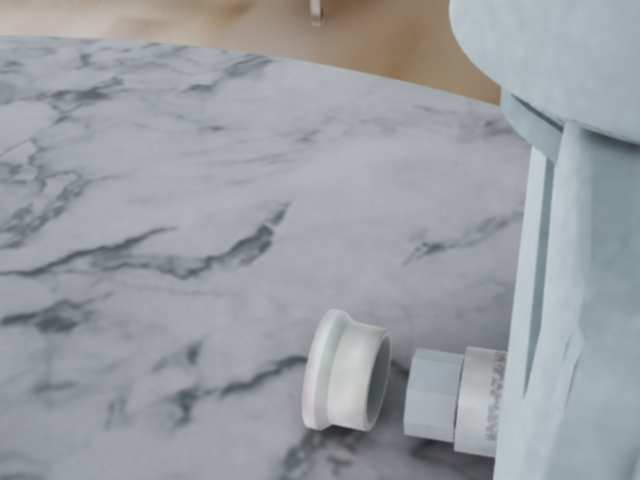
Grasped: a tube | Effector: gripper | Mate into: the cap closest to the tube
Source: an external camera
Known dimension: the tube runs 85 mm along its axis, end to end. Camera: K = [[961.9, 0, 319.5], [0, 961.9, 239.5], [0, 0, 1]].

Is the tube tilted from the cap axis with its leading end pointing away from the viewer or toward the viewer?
Toward
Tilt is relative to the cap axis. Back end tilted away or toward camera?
away
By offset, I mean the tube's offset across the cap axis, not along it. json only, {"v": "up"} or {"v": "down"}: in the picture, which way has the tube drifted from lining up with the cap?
{"v": "down"}
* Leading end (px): (410, 390)
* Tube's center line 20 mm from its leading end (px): (483, 401)
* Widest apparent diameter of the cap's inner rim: 91 px
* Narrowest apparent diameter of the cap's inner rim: 16 px
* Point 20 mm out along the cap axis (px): (449, 395)
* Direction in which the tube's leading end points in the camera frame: [-0.97, -0.12, 0.20]
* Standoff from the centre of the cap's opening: 9 mm
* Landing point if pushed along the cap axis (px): (378, 384)
